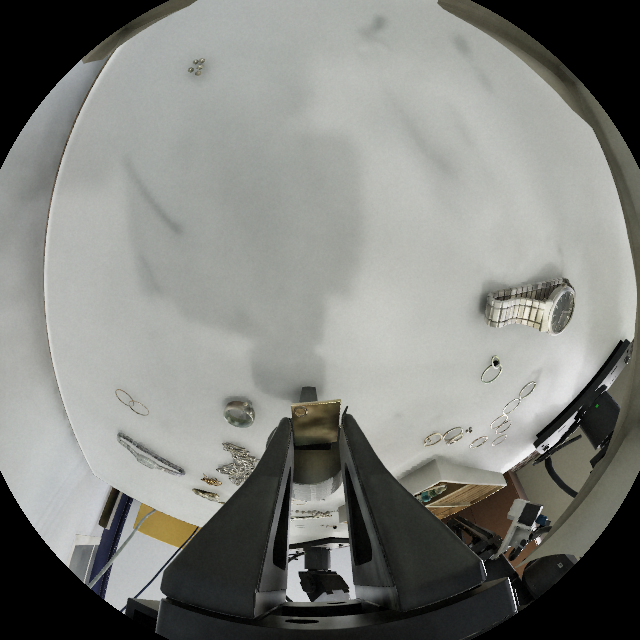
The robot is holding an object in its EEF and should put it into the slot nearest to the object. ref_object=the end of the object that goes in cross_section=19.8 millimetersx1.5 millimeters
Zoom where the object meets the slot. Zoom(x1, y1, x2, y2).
zoom(260, 380, 360, 480)
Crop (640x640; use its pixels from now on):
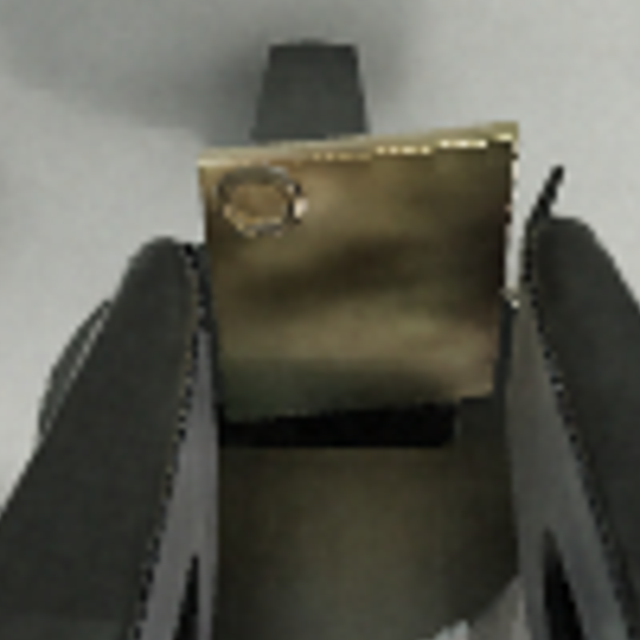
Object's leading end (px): [361, 405]
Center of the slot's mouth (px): [305, 427]
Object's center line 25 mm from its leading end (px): [340, 194]
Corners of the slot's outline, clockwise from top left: [155, 403], [456, 405], [459, 446], [151, 444]
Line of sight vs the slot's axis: 31.0 deg
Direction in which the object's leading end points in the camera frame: [0.04, 0.86, 0.50]
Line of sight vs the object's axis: 31.0 deg
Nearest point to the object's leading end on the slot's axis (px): [304, 416]
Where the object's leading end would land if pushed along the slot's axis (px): [361, 416]

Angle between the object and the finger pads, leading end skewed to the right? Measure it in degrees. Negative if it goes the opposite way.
3.0

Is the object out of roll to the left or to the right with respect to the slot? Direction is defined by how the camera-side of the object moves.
Right

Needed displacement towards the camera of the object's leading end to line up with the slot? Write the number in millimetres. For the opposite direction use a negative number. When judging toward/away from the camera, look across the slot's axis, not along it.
1

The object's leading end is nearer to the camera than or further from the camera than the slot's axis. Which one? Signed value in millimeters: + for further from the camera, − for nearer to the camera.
1

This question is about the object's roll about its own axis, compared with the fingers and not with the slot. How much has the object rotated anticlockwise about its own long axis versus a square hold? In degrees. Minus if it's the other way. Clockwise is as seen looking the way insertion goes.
6.1

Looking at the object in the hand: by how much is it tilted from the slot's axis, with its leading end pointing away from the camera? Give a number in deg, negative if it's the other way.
0.8

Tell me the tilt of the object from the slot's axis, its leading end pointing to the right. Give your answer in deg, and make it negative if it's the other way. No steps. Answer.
3.1

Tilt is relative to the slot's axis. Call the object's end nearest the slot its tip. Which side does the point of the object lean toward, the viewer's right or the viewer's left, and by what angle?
The viewer's right, 3.1°
